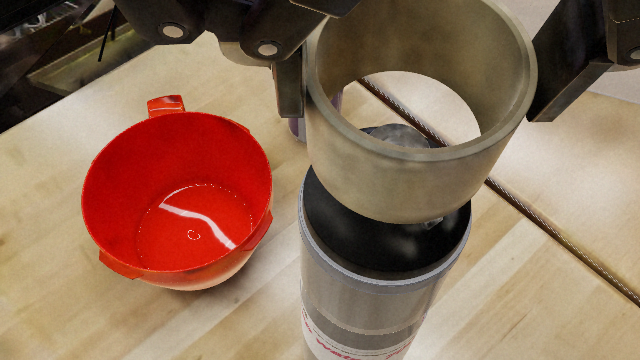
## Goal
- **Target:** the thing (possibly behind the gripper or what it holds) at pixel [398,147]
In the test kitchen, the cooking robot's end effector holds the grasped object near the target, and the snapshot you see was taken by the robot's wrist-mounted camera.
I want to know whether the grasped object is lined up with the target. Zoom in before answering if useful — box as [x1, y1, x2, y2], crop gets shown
[280, 20, 570, 310]
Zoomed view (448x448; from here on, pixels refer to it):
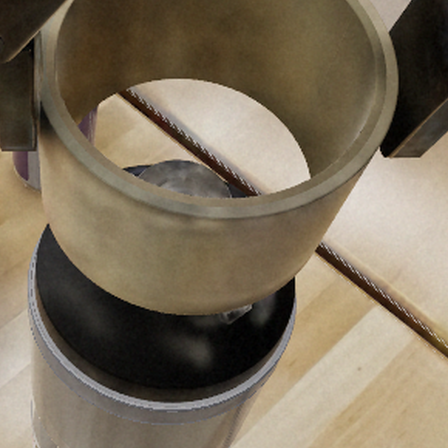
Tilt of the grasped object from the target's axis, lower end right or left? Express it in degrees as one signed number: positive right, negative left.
0
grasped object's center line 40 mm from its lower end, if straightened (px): (214, 55)
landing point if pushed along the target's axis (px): (181, 194)
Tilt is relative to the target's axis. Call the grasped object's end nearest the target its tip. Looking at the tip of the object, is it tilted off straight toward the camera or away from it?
Away
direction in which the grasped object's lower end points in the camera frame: [0.02, 0.42, 0.91]
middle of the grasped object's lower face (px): (184, 182)
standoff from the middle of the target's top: 4.8 mm
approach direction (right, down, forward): [-0.02, 0.53, 0.85]
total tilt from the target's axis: 7°
